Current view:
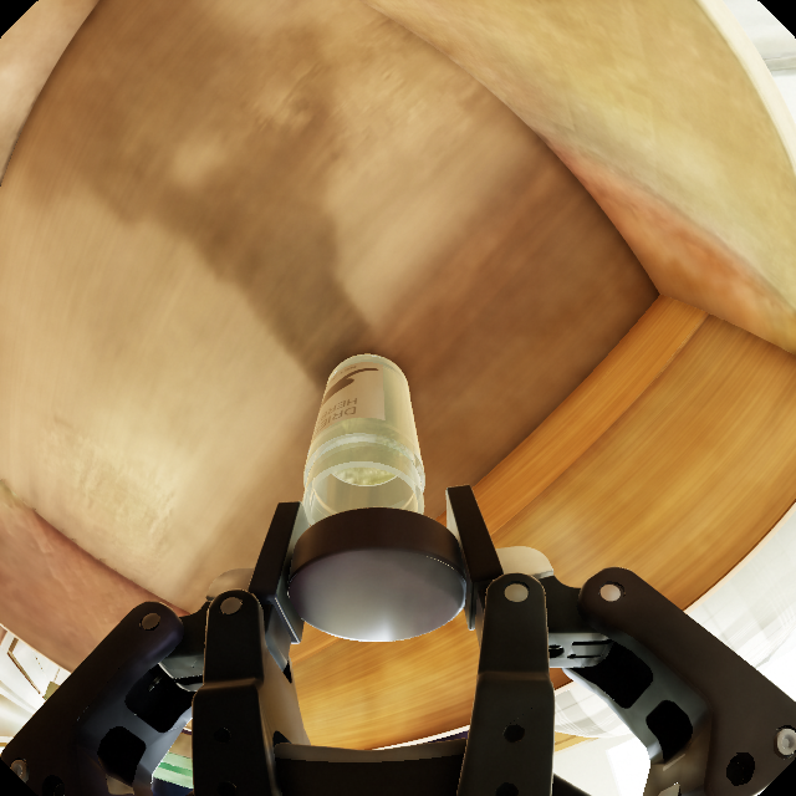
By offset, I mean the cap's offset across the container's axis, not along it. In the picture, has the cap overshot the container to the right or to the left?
It has overshot to the right.

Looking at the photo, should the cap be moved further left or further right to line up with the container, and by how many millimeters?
Further left, 3.8 mm

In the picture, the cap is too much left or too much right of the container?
Too much right

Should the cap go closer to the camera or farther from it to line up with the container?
Farther

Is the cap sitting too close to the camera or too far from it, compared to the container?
Too close

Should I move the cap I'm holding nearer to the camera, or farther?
I should move it farther.
